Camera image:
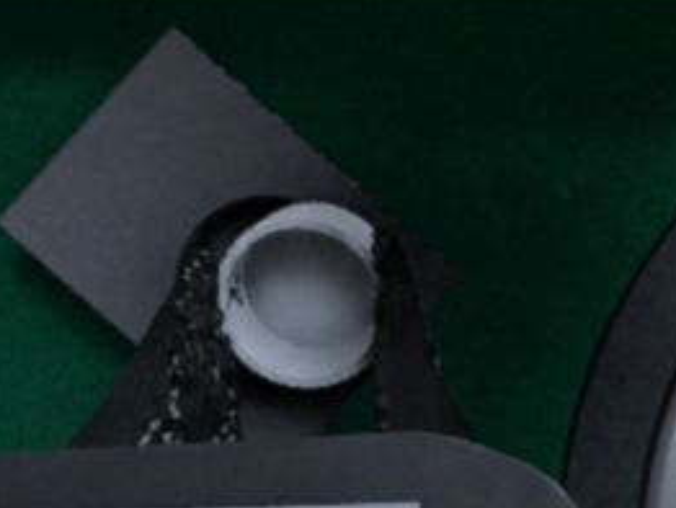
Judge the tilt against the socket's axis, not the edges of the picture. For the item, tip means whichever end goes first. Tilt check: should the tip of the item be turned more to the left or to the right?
left
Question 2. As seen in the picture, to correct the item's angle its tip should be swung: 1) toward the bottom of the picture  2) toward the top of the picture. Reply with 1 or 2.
1
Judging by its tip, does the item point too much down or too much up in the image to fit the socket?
up
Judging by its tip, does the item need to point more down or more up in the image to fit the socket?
down
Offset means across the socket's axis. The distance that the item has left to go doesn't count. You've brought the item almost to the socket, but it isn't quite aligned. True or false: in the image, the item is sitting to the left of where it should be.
False
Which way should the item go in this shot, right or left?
It should go left.
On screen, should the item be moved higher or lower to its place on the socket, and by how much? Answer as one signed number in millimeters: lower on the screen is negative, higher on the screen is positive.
-1.1 mm
